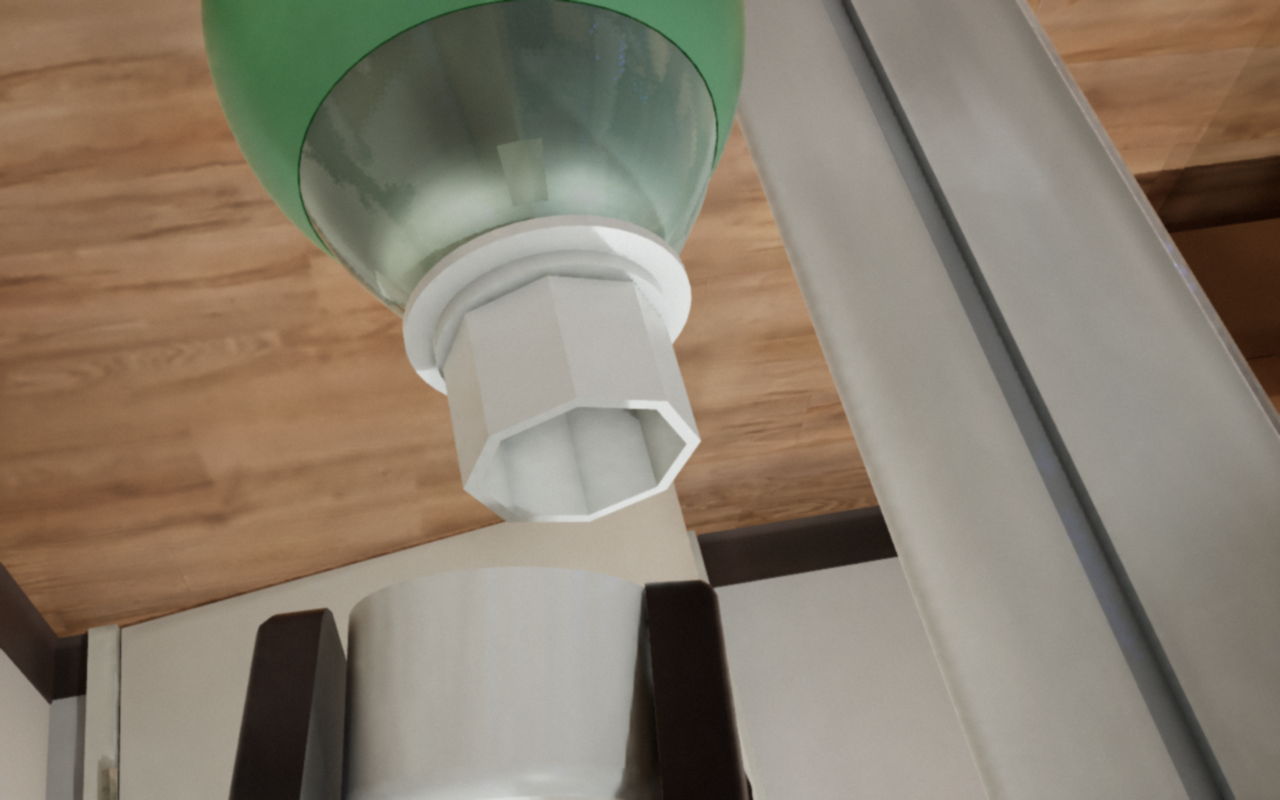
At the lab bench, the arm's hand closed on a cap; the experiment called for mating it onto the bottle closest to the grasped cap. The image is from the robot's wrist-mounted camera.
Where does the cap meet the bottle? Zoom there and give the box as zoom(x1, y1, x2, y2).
zoom(210, 110, 900, 800)
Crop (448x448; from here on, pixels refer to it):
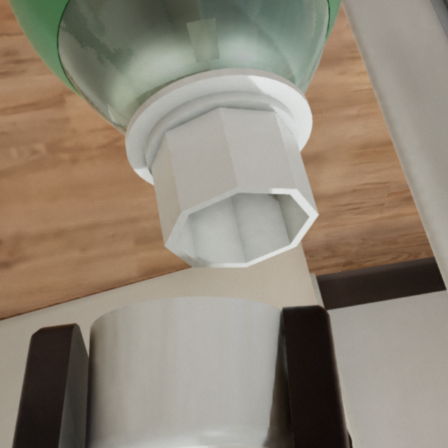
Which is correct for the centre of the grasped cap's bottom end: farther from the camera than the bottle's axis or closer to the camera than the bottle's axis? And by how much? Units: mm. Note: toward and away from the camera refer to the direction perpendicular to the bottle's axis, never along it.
Farther, 2 mm
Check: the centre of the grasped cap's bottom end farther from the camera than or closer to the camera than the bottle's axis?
Farther
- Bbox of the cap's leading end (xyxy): [90, 296, 292, 357]
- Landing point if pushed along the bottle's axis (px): x=179, y=249
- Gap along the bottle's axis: 14 mm
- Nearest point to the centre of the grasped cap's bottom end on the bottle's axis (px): x=260, y=310
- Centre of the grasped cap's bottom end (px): x=193, y=330
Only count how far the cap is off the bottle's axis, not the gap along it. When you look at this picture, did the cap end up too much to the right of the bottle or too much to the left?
left
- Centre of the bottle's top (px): x=243, y=231
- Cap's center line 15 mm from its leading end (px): x=194, y=433
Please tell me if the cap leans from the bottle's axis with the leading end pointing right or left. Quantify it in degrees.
Right, 9°
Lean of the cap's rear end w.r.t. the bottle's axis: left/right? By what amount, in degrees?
Left, 9°
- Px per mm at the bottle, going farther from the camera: 3.2
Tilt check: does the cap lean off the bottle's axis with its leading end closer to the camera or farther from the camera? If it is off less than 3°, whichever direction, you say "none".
Closer
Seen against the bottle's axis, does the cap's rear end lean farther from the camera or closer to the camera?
Farther
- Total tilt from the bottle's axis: 11°
